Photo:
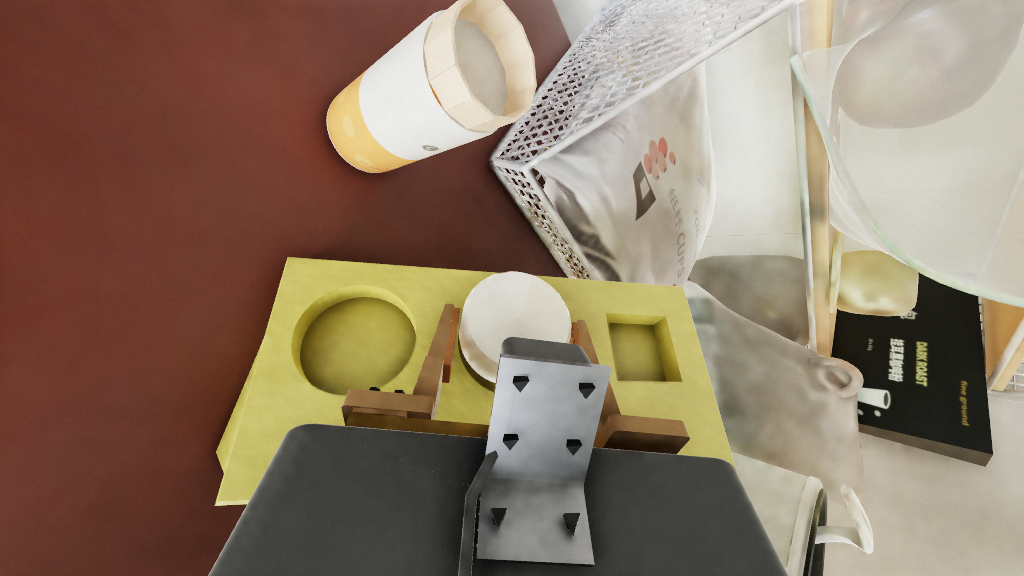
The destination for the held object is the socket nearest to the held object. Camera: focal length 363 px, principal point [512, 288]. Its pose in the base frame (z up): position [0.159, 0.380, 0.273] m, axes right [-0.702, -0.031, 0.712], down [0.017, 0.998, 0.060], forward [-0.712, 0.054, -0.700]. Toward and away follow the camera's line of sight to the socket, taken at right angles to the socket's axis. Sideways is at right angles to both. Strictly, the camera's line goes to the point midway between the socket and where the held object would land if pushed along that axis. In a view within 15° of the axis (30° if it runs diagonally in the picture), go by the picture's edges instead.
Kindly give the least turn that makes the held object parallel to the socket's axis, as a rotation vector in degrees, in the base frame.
[0, -1, -1]
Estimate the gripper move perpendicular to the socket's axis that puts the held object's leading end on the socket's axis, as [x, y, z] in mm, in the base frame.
[-2.0, 0.6, 1.7]
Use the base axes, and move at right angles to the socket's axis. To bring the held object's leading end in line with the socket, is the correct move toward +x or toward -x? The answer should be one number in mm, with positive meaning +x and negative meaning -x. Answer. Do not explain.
-2
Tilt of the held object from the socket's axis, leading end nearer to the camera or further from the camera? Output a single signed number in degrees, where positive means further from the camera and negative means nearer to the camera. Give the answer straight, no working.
0.8
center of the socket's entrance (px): [511, 341]
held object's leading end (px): [510, 335]
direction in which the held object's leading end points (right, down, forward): [-0.19, 0.46, 0.87]
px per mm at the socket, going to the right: 1.9
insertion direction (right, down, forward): [-0.21, 0.46, 0.86]
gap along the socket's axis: 9 mm
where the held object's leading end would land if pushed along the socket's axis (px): [506, 340]
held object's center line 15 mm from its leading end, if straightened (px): [516, 324]
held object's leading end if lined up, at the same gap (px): [515, 336]
